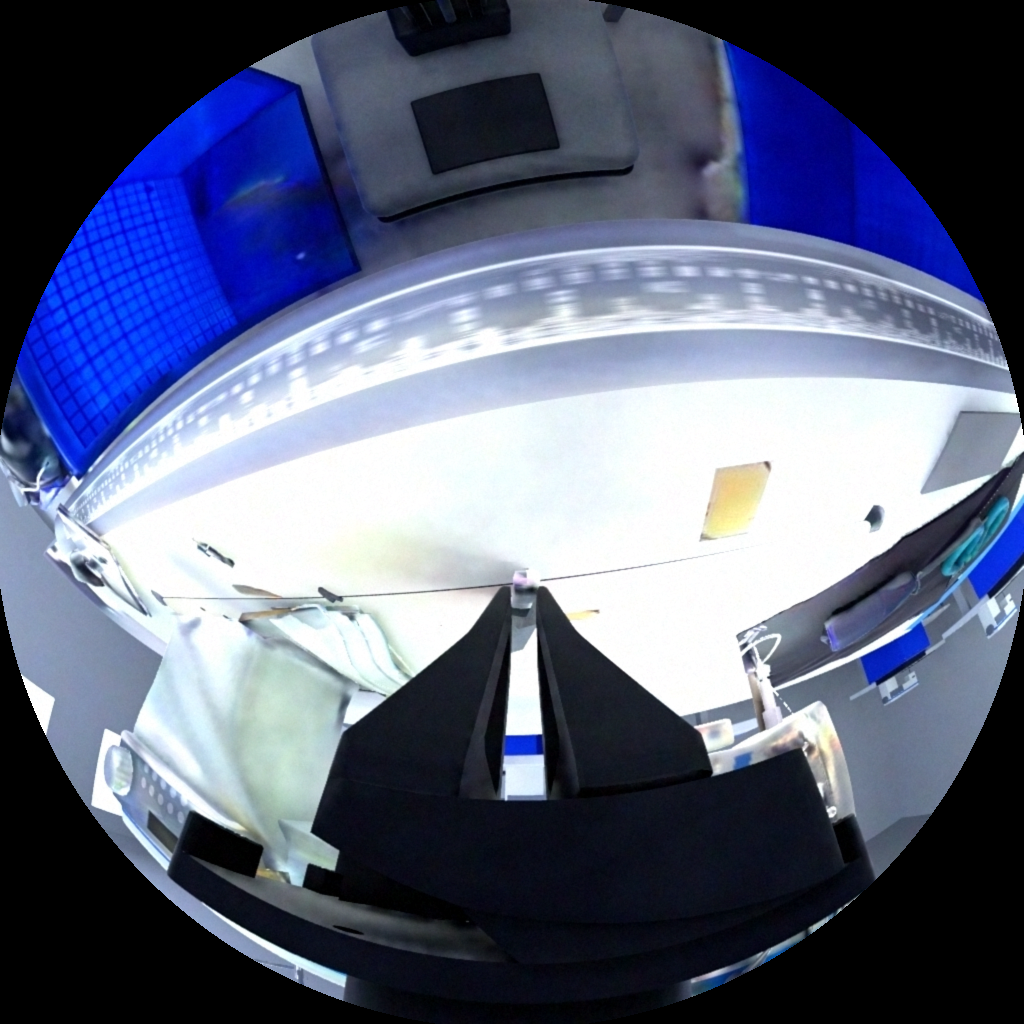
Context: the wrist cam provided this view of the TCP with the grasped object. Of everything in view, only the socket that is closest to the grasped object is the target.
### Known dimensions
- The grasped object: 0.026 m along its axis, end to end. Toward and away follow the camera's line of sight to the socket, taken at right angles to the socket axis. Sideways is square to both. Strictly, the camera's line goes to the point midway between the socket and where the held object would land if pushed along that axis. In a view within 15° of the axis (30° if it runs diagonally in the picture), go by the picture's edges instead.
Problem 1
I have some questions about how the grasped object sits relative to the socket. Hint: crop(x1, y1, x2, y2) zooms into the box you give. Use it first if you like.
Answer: crop(470, 530, 580, 640)
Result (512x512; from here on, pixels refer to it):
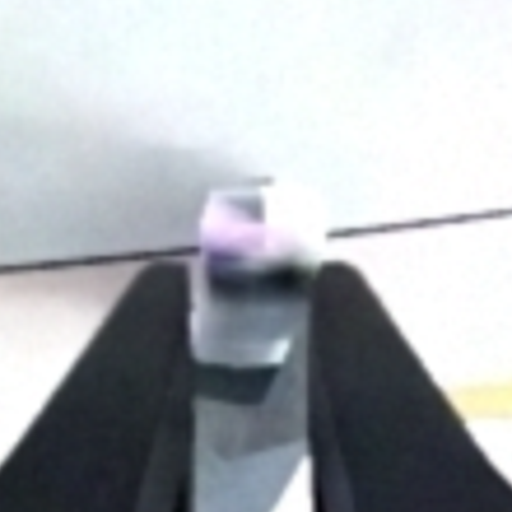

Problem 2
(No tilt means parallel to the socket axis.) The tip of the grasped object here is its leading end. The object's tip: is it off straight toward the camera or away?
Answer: Away, by 16°.

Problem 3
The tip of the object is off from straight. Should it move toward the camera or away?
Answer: toward

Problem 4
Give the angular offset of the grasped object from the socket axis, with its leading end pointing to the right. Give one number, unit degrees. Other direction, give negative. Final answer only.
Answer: 3

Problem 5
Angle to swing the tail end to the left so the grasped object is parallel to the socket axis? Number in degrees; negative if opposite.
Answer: -3

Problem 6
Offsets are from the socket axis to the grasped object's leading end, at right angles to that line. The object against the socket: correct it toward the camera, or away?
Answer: toward the camera

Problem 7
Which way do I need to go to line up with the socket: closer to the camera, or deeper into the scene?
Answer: Closer to the camera.
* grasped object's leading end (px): [238, 336]
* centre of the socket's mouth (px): [239, 373]
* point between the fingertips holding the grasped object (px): [250, 328]
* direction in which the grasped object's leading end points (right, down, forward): [-0.03, 0.50, 0.86]

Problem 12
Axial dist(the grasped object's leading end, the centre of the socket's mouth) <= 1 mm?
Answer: yes
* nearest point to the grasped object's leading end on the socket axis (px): [241, 368]
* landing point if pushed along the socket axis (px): [236, 341]
